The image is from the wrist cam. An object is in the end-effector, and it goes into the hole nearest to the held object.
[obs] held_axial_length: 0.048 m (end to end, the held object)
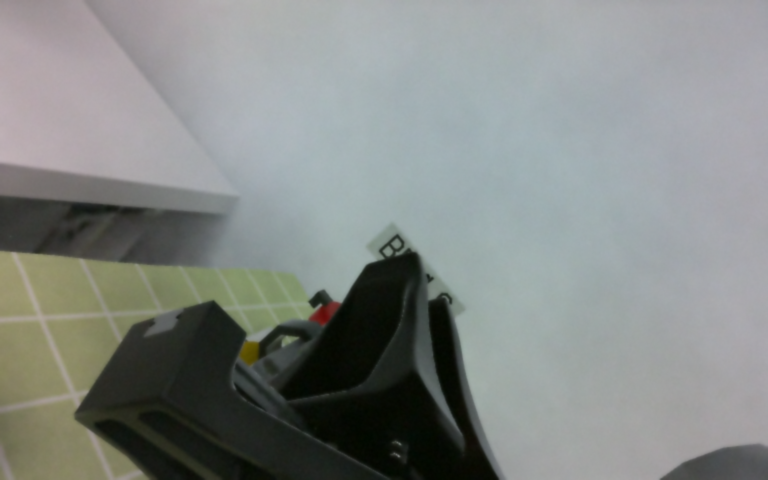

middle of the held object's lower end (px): (297, 354)
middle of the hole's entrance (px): (271, 367)
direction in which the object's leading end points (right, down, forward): [-0.88, 0.44, 0.20]
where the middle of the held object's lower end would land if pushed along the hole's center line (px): (279, 370)
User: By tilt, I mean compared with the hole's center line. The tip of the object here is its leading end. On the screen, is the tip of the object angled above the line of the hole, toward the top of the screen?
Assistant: Yes
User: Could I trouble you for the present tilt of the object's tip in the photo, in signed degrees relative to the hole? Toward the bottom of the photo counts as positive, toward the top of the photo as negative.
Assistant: -15°
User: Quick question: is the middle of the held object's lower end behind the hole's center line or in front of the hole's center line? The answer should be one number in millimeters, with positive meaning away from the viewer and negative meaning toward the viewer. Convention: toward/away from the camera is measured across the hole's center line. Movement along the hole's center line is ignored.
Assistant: 2.3
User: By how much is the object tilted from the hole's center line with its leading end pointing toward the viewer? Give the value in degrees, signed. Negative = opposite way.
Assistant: 3
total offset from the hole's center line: 3.6 mm
